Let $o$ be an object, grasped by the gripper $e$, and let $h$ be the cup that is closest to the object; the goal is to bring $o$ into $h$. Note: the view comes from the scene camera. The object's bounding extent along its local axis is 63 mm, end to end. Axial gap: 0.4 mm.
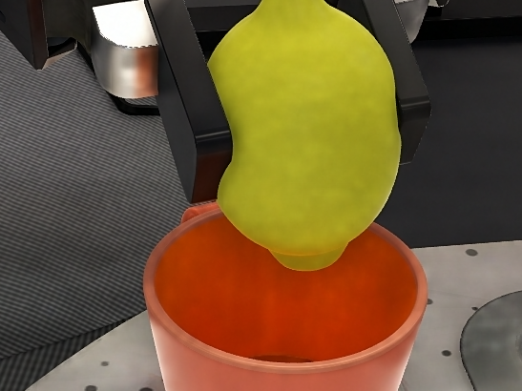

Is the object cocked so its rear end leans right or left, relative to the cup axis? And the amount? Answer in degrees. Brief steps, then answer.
Bottom at [309, 260]
50 mm back along its center line: [294, 36]
If it were straight, that would be at [324, 41]
The difference has a component of 29.7 px left
At about 5.37 px/mm, that's 29.7 / 5.37 = 5.5 mm
Its rear end leans asin(5.5 / 50) = 6° that way, so its bottom points right
Answer: 6° left

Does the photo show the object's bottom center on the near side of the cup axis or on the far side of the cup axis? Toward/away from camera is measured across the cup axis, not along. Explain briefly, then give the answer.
Bottom at [309, 260], cup at [286, 276]
Gap along the axis ≈ 0.4 mm
Pushed straight in, it lands at [309, 262]
Its miss has a component of 16.3 px to the far side
Scale that way ≈ 2.86 px/mm
Offset = 16.3 / 2.86 = 5.7 mm
Answer: Far side

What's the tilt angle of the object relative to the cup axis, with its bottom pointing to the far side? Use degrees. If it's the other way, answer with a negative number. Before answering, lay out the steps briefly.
If it were straight, the object would be seen about 54° from end-on
It's seen about 57° from end-on
Its rear end leans 57 - 54 = 3° to the far side, so its bottom points to the near side
Answer: -3
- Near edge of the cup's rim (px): [280, 361]
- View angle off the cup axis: 54°
